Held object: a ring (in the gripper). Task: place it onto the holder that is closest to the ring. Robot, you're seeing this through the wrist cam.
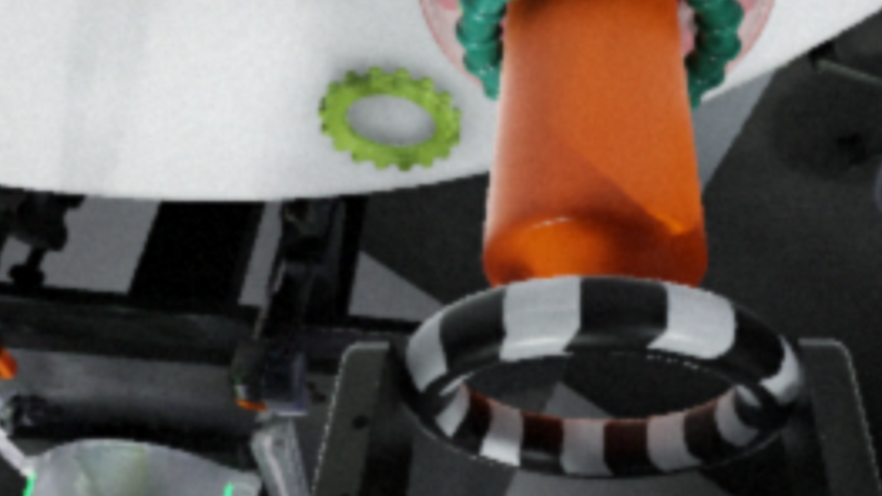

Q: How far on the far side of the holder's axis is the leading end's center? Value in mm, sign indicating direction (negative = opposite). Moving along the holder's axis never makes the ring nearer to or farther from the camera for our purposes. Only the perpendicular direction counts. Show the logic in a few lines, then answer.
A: Leading end at (595, 360), holder at (594, 279)
Gap along the axis ≈ 19.7 mm
Pushed straight on, it lands at (594, 252)
Its miss has a component of 26.9 px towards the camera
Scale that way ≈ 2.93 px/mm
Offset = 26.9 / 2.93 = 9.2 mm
Final answer: -9.2
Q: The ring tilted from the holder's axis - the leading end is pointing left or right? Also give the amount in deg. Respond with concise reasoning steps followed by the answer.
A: Leading end at (595, 360)
10 mm back along its center line: (595, 422)
If it were straight, that would be at (596, 422)
The difference has a component of 0.5 px left
At about 6.69 px/mm, that's 0.5 / 6.69 = 0.1 mm
Its rear end leans asin(0.1 / 10) = 1° that way, so its leading end points right
Final answer: right, 1°
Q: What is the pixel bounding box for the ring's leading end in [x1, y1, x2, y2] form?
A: [412, 266, 782, 426]
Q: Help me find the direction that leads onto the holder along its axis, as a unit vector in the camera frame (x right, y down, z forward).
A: [0.02, -0.81, 0.59]
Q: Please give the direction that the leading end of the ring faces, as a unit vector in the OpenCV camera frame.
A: [0.03, -0.81, 0.59]
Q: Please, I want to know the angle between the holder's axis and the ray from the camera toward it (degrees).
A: 60°
